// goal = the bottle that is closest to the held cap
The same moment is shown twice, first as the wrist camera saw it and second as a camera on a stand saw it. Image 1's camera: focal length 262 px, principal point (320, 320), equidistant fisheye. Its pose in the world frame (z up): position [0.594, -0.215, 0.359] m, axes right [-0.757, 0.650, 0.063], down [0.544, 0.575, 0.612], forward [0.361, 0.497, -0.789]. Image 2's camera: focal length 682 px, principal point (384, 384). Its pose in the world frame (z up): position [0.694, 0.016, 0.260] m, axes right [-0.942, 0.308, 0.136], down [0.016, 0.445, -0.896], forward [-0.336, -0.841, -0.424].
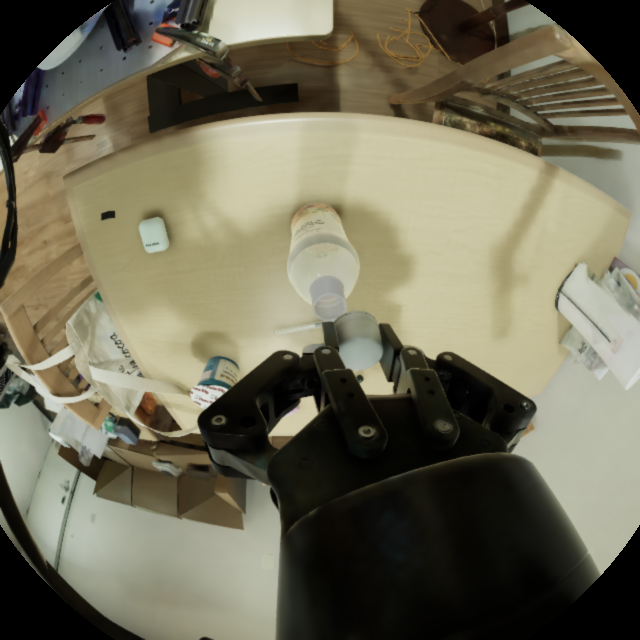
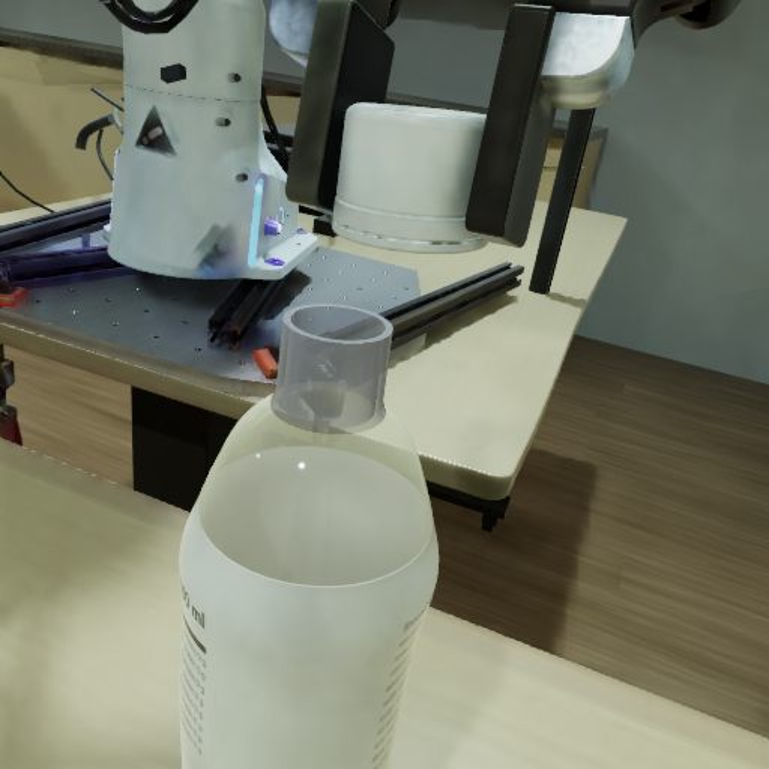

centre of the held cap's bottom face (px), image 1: (354, 328)
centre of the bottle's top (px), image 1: (330, 307)
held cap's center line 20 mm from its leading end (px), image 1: (358, 350)
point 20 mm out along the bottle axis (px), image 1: (332, 325)
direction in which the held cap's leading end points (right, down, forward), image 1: [-0.02, -0.62, 0.78]
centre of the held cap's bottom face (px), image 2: (410, 235)
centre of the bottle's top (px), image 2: (339, 321)
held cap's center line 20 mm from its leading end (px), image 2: (421, 131)
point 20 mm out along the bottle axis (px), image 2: (349, 233)
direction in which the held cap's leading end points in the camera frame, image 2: [-0.09, 0.90, 0.42]
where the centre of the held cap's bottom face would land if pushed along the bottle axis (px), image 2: (394, 339)
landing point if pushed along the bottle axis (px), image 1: (349, 308)
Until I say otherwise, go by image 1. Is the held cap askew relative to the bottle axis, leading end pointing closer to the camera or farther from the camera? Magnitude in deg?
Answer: 0°
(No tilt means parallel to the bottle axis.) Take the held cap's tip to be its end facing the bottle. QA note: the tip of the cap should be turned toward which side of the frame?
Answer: Left
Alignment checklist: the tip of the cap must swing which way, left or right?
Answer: left
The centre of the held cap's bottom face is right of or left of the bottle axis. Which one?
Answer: right
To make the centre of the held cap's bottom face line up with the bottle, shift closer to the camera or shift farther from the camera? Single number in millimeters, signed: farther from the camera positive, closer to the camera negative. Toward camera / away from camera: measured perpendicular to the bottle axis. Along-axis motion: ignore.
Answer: -4
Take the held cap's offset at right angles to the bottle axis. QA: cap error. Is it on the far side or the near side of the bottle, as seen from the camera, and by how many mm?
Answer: Far side, 4 mm
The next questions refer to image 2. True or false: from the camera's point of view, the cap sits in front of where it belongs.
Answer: True
